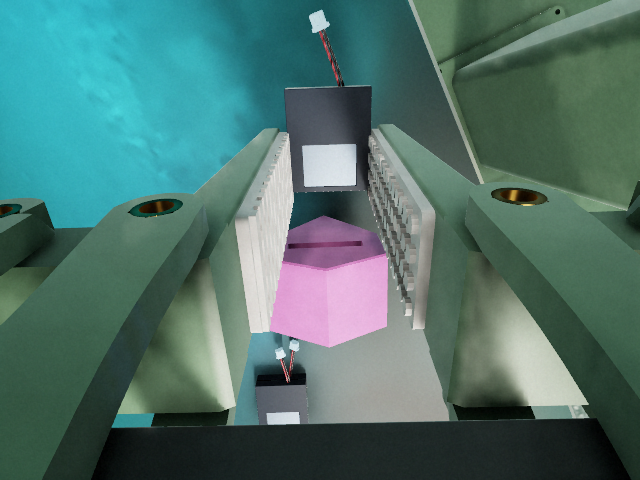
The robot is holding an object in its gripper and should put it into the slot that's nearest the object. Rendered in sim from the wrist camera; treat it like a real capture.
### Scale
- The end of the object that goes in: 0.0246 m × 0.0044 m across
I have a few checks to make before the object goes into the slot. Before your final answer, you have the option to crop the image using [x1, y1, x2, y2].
[130, 0, 460, 330]
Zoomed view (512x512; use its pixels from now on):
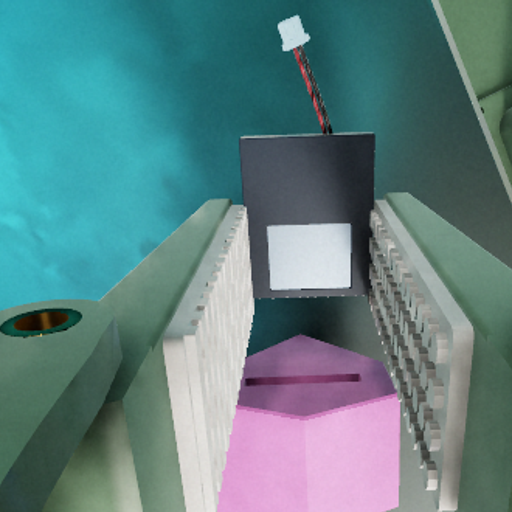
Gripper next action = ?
Swing the object's back end 9° farther from the camera, pivoting on its leading end. Move the object 2.4 mm left and 3.3 mm farther from the camera. Then slide it straight in.
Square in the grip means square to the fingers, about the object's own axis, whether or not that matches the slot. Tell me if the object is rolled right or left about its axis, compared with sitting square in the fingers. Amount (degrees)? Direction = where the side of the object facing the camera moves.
left, 1°
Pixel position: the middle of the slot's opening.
(302, 379)
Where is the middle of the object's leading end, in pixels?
(310, 293)
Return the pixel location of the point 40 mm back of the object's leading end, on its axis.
(305, 77)
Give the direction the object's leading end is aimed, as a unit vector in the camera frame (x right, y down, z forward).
[0.04, 0.90, 0.44]
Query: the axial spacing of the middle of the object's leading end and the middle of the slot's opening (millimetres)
19.6 mm
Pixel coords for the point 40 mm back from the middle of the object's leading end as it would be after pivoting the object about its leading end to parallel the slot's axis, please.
(303, 79)
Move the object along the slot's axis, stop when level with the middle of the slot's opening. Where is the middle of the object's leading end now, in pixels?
(313, 384)
